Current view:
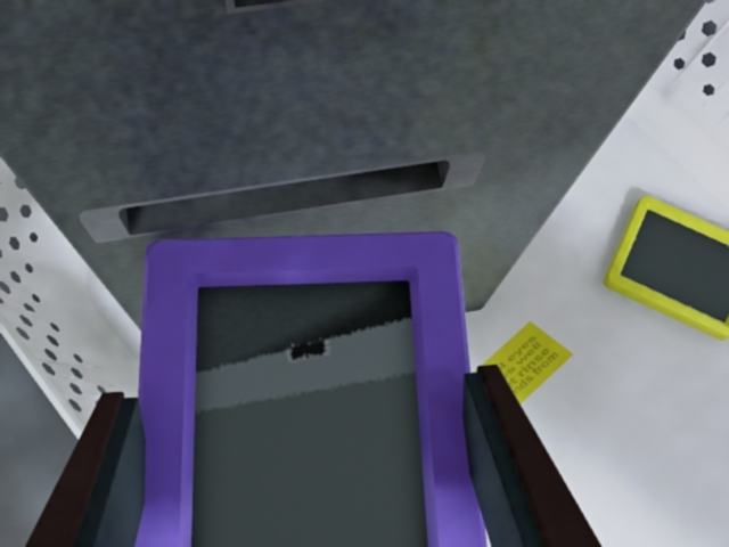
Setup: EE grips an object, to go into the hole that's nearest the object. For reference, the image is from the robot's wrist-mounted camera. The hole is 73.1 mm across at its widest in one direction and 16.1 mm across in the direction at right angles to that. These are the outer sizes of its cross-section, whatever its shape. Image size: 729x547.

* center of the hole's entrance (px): (288, 198)
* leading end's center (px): (303, 243)
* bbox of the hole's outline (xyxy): [114, 159, 452, 235]
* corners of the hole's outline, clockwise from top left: (114, 209), (452, 159), (442, 187), (129, 235)
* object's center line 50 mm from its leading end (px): (308, 461)
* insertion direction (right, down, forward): [-0.18, -0.94, 0.28]
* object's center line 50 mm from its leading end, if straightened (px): (341, 460)
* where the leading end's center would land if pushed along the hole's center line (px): (298, 213)

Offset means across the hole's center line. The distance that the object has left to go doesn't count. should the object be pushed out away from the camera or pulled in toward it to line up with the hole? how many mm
pulled in toward the camera, 10 mm

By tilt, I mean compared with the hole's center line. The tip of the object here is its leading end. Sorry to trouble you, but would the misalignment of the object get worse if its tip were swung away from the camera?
Yes

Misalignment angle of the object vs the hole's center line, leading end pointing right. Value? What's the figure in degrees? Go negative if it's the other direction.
8

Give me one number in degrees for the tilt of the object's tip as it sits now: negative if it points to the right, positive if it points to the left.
-8°

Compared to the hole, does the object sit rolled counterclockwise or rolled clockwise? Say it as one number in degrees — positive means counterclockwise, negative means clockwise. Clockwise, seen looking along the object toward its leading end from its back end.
1
